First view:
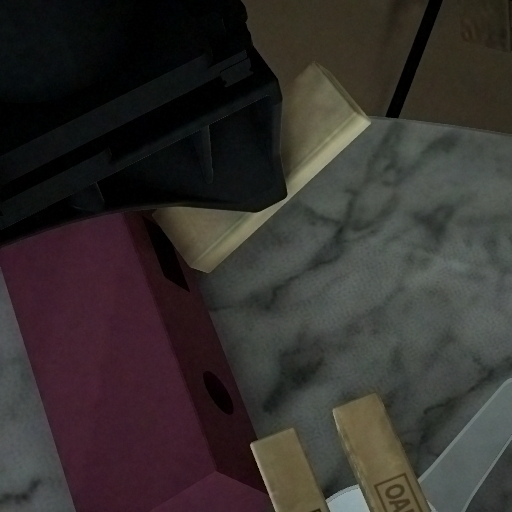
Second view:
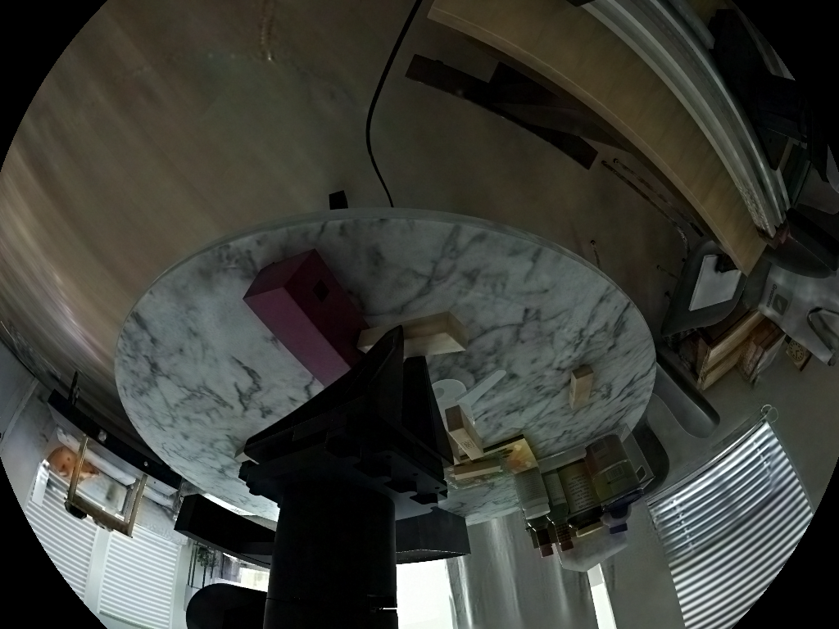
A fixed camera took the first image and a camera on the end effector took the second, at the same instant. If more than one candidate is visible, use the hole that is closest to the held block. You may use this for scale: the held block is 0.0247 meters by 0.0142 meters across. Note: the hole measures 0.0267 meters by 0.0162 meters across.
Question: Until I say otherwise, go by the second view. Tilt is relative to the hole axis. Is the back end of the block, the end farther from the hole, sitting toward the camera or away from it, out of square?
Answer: Toward the camera

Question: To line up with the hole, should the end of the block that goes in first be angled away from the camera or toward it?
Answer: toward

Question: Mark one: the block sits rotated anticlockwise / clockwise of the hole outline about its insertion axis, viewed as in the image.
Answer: anticlockwise

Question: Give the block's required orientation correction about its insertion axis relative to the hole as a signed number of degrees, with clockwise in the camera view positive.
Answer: 13°

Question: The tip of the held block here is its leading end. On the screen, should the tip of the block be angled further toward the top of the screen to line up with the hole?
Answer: Yes

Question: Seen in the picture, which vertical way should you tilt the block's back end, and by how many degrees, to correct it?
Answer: Down, 4°

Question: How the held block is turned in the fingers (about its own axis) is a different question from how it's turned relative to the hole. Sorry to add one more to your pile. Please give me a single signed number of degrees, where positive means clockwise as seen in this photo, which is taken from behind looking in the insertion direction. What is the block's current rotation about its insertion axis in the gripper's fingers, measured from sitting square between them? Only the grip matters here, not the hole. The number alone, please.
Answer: -14

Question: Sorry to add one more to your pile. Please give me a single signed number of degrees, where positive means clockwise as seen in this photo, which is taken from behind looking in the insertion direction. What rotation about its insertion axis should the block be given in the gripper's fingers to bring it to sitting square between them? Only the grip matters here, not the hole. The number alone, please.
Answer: 14

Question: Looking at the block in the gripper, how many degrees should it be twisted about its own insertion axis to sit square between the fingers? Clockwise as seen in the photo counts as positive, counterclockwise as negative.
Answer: 14°
